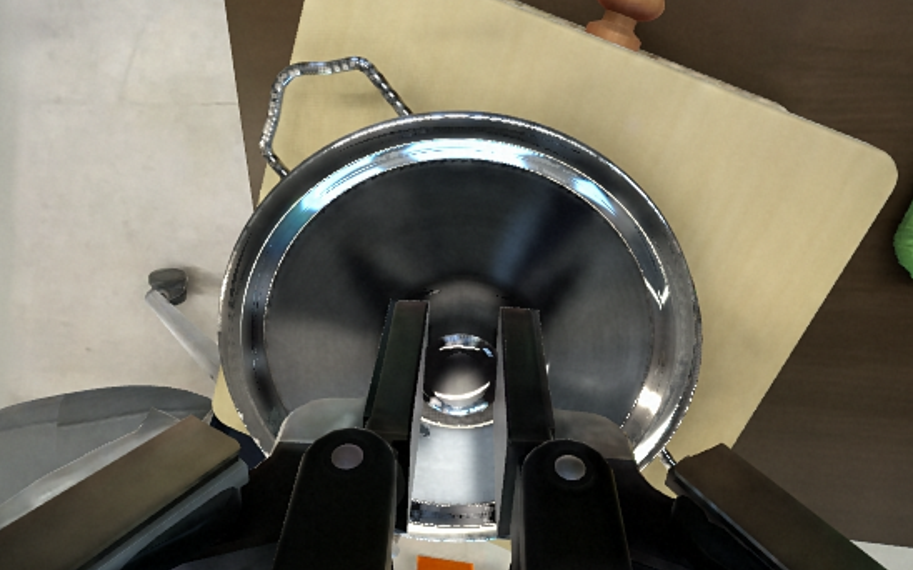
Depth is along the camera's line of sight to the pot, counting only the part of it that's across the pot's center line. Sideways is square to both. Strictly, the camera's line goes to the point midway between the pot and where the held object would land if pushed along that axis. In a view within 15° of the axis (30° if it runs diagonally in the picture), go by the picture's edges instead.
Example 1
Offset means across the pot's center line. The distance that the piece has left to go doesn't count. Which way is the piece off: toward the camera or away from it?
Toward the camera, 4 mm.

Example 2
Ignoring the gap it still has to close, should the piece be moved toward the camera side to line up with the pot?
No

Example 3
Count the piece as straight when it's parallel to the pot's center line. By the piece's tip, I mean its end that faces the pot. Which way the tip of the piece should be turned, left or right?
It should be turned to the right.

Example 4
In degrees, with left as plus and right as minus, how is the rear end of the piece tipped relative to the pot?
-12°

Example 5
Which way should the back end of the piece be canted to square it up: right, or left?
It should be canted left.

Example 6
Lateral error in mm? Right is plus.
-2 mm

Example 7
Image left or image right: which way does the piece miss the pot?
Image left

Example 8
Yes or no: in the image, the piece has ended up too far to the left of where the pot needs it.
Yes
